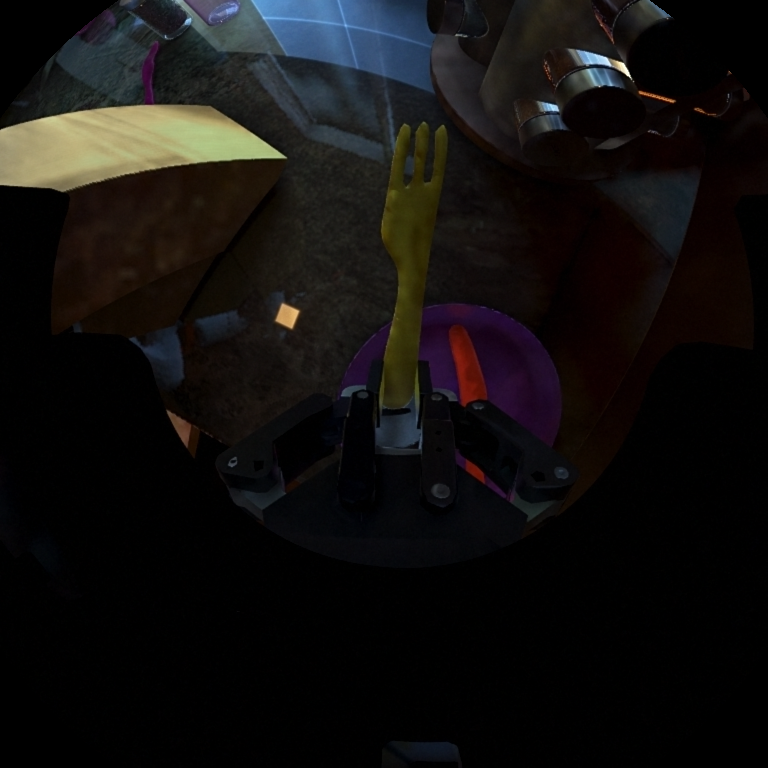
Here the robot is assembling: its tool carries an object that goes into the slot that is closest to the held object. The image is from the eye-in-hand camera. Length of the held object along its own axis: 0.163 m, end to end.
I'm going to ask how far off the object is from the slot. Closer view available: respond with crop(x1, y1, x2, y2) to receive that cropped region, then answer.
crop(320, 310, 440, 430)
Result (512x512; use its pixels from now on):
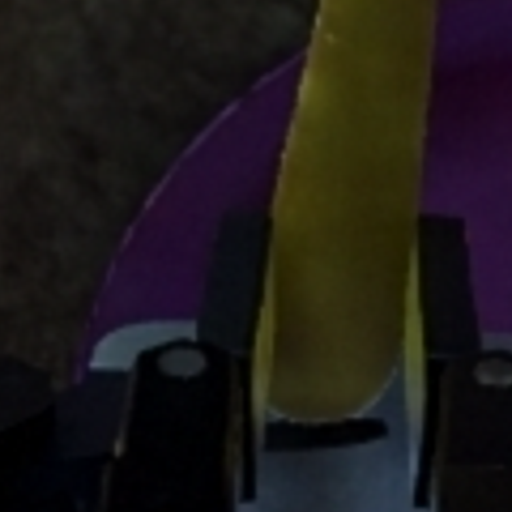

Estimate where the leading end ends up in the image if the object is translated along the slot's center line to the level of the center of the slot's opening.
[316, 432]

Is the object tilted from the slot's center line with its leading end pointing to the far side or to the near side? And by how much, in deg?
Far side, 1°

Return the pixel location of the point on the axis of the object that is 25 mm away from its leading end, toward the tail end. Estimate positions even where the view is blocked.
[328, 301]

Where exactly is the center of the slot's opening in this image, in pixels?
[311, 434]

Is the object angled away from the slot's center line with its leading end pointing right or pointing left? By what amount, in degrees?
Left, 6°

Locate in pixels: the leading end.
[315, 419]
